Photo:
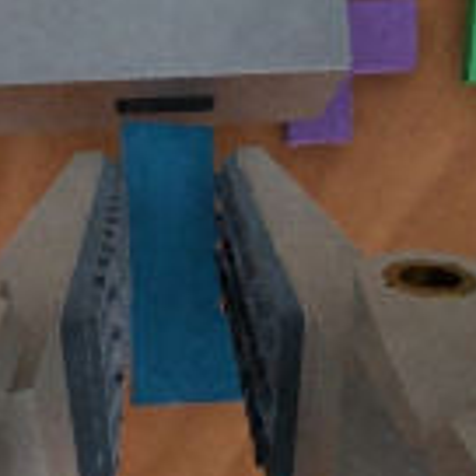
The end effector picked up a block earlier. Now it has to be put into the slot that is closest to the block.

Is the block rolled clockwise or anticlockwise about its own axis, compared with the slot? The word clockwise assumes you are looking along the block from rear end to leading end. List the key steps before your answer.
Across its leading end, its midline runs from [121, 124] to [208, 131]
Matched to the slot, that would run from [120, 129] to [211, 127]
So it's rolled about 14° clockwise
Answer: Clockwise

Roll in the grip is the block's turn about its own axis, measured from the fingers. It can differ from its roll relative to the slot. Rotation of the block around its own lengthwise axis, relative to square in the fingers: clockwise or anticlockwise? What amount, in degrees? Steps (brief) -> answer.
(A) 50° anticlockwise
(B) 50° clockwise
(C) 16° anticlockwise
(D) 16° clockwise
Across its leading end, its midline runs from [121, 124] to [208, 131]
Square in the fingers, that would run from [120, 129] to [211, 126]
So it's rolled about 16° clockwise
Answer: D

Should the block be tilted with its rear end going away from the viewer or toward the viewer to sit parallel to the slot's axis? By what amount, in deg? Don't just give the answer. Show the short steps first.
If it were straight, the block would be seen about 68° from end-on
It's seen about 68° from end-on
Its rear end leans 68 - 68 = 0°
Answer: 0°

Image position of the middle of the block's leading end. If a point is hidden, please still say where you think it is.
[165, 128]

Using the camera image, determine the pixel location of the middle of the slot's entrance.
[165, 105]

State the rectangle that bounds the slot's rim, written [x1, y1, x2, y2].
[114, 94, 217, 115]

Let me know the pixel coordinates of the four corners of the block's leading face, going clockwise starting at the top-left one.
[124, 119], [213, 126], [204, 136], [118, 130]

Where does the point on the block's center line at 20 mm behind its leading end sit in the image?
[170, 250]

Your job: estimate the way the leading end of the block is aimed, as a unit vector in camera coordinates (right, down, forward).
[-0.04, -1.00, 0.05]

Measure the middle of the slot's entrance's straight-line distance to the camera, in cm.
11.6 cm

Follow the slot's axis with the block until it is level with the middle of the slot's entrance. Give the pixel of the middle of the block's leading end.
[164, 104]
